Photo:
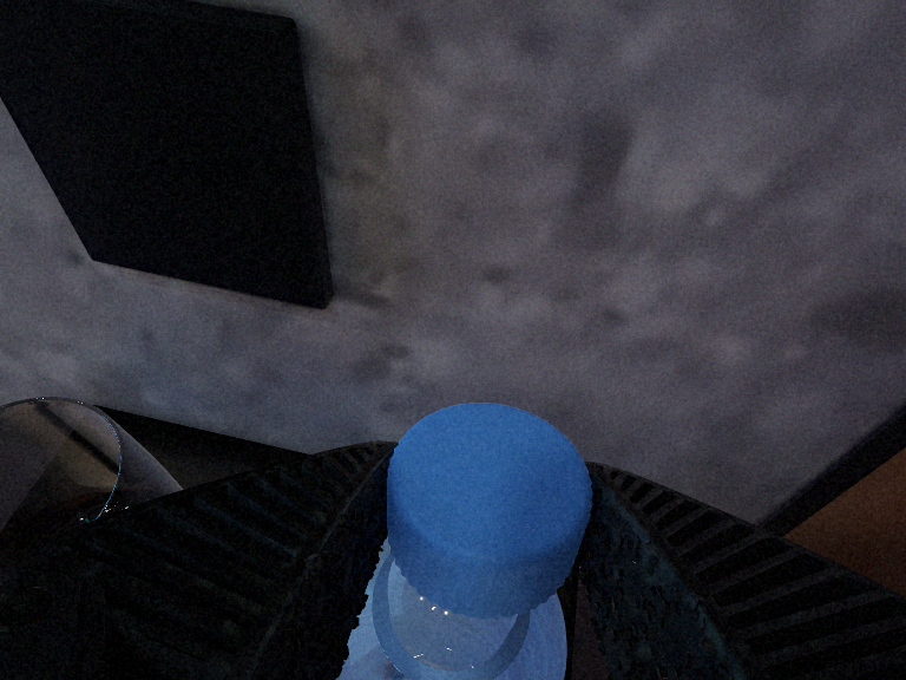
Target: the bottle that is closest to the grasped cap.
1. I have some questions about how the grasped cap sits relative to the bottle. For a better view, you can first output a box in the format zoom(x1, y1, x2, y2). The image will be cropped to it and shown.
zoom(260, 320, 620, 680)
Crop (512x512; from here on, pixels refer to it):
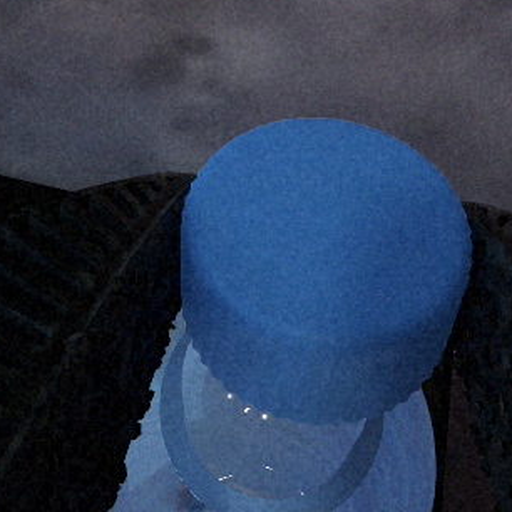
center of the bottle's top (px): [277, 376]
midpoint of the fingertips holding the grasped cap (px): [316, 227]
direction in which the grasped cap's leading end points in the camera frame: [-0.07, 0.79, 0.61]
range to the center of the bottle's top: 11.9 cm
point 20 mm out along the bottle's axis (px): [288, 324]
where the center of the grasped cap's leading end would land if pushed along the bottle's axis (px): [298, 357]
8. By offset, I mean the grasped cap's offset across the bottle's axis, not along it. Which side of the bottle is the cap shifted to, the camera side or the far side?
The far side, 3 mm.
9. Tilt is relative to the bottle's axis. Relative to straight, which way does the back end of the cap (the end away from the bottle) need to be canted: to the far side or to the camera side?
Camera side
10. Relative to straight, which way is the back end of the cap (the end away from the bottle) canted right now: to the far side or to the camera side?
Far side
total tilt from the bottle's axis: 13.9 degrees
